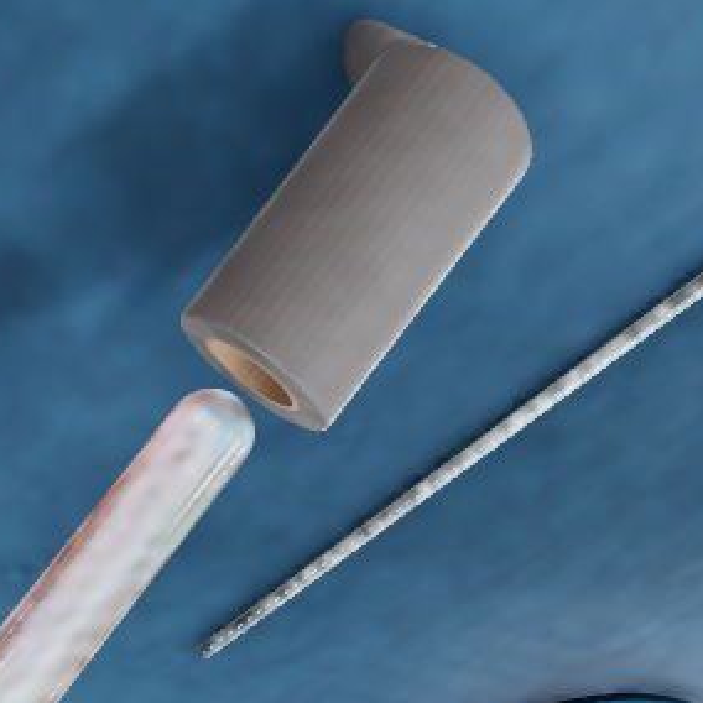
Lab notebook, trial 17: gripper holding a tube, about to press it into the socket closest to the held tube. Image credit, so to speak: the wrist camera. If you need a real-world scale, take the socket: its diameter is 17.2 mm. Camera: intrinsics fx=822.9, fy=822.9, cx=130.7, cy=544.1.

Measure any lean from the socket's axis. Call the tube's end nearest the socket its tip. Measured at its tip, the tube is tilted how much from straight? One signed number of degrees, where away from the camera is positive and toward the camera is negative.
+8°
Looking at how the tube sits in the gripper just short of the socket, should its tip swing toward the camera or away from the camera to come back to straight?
Its tip should swing 8° toward the camera.
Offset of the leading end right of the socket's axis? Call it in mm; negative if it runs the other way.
0.5
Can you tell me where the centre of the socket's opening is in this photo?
(251, 375)
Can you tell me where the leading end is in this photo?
(236, 399)
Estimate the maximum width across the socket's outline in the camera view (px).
99
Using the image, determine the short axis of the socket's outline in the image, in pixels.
22
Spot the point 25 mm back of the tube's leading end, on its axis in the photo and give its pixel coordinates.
(149, 510)
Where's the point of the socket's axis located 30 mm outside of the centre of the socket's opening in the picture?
(146, 512)
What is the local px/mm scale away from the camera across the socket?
1.3
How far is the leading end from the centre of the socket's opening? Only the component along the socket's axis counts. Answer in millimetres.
4.5 mm
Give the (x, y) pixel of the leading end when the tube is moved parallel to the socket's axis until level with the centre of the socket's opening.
(252, 379)
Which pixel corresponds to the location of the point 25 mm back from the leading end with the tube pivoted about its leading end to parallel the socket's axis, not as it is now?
(149, 512)
